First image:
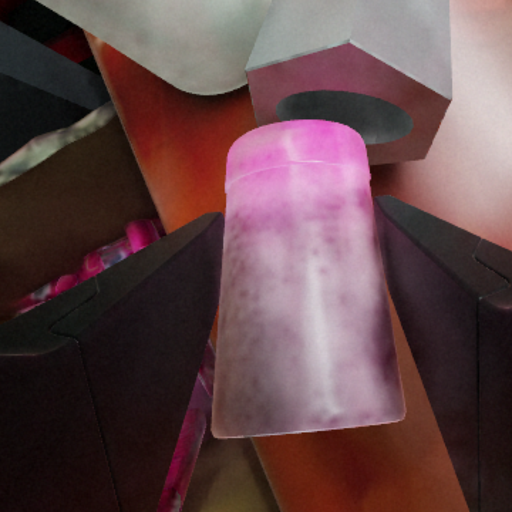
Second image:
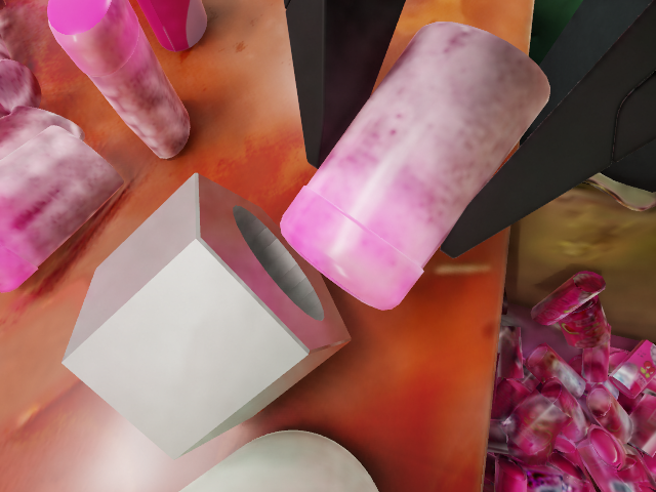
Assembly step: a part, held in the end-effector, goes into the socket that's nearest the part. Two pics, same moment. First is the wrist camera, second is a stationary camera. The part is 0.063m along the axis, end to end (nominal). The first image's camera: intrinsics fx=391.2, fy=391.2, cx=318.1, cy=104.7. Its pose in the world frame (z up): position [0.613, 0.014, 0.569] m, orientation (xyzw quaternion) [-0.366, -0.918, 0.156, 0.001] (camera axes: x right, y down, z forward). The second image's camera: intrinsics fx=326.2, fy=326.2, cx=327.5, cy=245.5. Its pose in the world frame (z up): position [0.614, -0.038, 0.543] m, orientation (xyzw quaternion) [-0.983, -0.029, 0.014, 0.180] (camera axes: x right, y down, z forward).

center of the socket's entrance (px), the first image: [342, 119]
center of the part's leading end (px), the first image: [295, 137]
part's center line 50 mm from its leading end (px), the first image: [305, 345]
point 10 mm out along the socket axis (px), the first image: [337, 148]
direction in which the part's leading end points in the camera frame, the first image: [-0.08, -0.79, 0.61]
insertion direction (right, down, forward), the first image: [0.18, -0.79, 0.59]
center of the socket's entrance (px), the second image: [278, 260]
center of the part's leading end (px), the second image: [327, 272]
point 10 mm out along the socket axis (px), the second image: [305, 236]
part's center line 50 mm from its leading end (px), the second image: [446, 109]
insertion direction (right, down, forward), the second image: [-0.76, 0.64, 0.15]
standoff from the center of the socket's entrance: 9.1 mm
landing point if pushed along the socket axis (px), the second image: [300, 294]
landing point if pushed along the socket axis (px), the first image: [302, 112]
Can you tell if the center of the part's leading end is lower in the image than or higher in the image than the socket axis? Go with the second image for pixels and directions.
lower
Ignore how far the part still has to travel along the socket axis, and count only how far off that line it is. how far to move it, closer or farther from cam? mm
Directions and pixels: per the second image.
farther, 5.0 mm
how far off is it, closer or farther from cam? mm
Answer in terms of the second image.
closer, 5.0 mm
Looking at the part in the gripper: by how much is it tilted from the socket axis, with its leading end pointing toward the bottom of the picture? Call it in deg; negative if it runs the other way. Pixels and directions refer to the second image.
14
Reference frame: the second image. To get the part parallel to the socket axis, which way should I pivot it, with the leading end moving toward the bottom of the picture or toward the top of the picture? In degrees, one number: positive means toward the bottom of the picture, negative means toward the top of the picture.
-14
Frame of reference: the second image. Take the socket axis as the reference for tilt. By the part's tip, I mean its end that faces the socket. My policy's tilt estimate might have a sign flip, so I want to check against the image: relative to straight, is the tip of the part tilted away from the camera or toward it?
The tip is tilted toward the camera.
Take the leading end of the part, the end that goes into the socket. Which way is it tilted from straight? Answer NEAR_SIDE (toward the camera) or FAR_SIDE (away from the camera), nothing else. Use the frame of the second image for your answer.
NEAR_SIDE
